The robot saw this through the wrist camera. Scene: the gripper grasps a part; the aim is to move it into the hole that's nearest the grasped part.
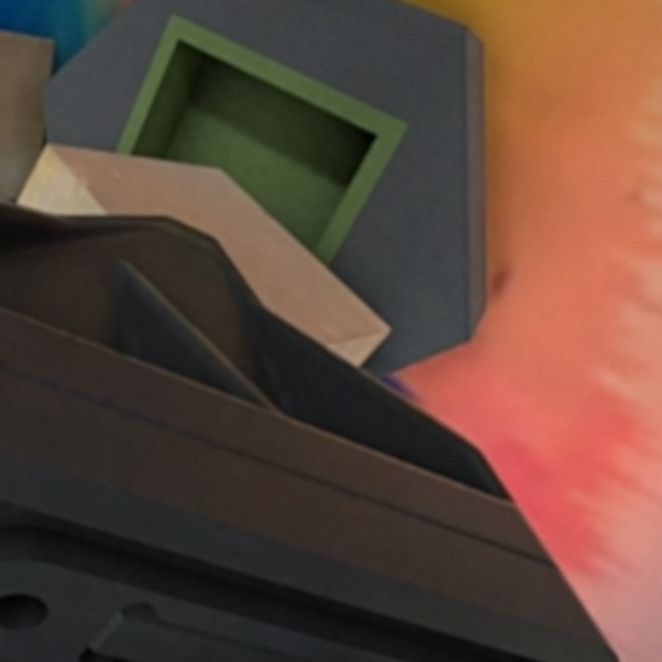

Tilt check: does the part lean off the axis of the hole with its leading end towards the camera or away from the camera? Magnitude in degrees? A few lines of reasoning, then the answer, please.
Leading end at (228, 331)
10 mm back along its center line: (204, 335)
If it were straight, that would be at (210, 341)
The difference has a component of 3.9 px away from the camera
At about 3.58 px/mm, that's 3.9 / 3.58 = 1.1 mm
Its back end leans asin(1.1 / 10) = 6° that way, so its leading end points towards the camera
Answer: Towards, 6 deg

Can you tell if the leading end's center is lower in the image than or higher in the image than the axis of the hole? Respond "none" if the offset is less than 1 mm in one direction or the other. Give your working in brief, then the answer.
Leading end at (228, 331), hole at (218, 191)
Gap along the axis ≈ 7.7 mm
Pushed straight in, it lands at (240, 324)
Its miss has a component of 133.3 px down in the image
Scale that way ≈ 3.85 px/mm
Offset = 133.3 / 3.85 = 34.6 mm
Answer: Lower

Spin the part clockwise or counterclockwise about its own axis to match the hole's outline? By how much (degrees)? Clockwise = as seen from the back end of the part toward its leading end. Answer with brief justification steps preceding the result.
Across its leading end, its midline runs from (162, 256) to (307, 422)
Matched to the hole, that would run from (155, 268) to (317, 409)
So it's rolled about 9° clockwise
Answer: Counterclockwise, 9 deg

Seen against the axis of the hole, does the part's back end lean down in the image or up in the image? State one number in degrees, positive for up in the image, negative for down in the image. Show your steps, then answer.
Leading end at (228, 331)
10 mm back along its center line: (204, 335)
If it were straight, that would be at (210, 341)
The difference has a component of 7.7 px up in the image
At about 4.24 px/mm, that's 7.7 / 4.24 = 1.8 mm
Its back end leans asin(1.8 / 10) = 10° that way, so its leading end points down in the image
Answer: 10
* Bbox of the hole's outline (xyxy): [96, 37, 378, 349]
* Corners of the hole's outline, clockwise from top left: (178, 37), (378, 135), (259, 349), (96, 234)
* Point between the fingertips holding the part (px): (104, 349)
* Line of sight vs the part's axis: 35 deg
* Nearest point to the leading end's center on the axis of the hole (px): (204, 193)
